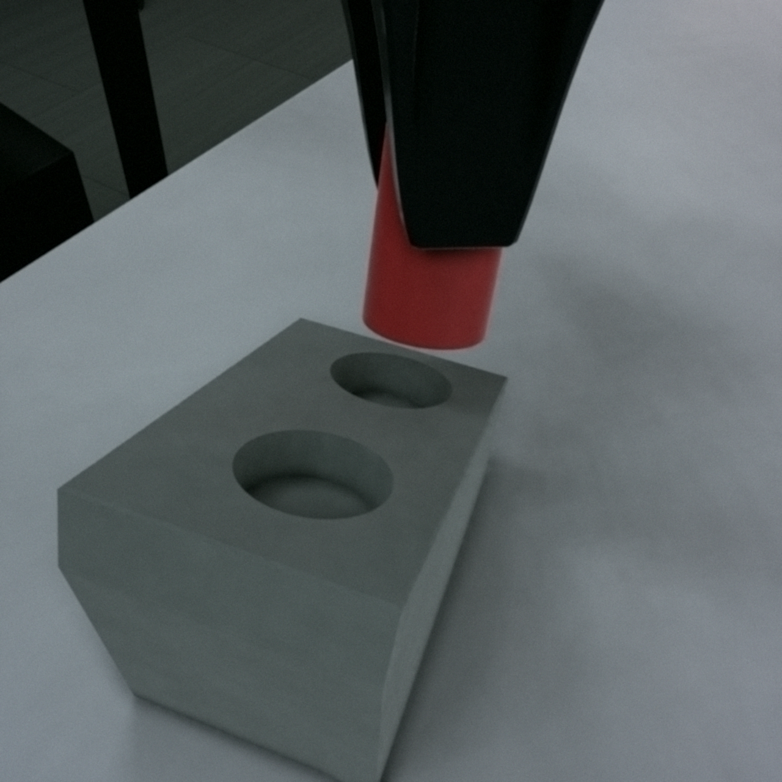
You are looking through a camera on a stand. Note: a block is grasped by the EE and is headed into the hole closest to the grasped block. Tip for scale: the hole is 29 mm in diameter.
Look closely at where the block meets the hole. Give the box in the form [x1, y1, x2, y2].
[250, 160, 570, 480]
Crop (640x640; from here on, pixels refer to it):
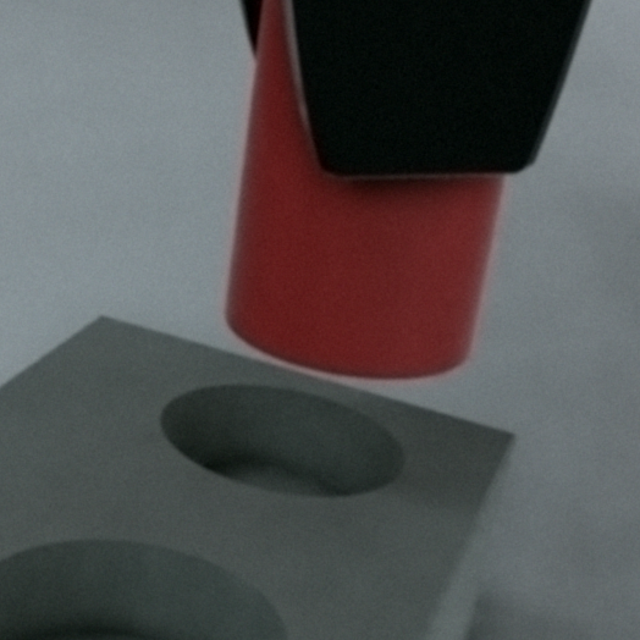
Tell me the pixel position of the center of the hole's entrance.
(283, 436)
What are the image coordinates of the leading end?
(347, 333)
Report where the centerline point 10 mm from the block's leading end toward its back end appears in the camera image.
(361, 247)
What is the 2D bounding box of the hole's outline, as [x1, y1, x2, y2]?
[160, 384, 405, 496]
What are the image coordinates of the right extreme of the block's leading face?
(471, 353)
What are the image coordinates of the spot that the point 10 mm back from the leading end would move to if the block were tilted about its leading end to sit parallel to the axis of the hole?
(365, 248)
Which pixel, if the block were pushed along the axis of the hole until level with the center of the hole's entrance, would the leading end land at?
(322, 450)
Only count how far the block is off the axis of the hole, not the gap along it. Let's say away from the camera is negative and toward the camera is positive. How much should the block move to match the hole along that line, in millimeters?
-1.6 mm
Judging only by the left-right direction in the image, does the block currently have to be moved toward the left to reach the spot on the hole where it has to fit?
Yes
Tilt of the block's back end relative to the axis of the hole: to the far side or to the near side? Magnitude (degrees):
1° to the far side
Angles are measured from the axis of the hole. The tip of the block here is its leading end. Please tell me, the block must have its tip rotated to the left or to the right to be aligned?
To the left.
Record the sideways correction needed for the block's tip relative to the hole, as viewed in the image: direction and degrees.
Left, 3°
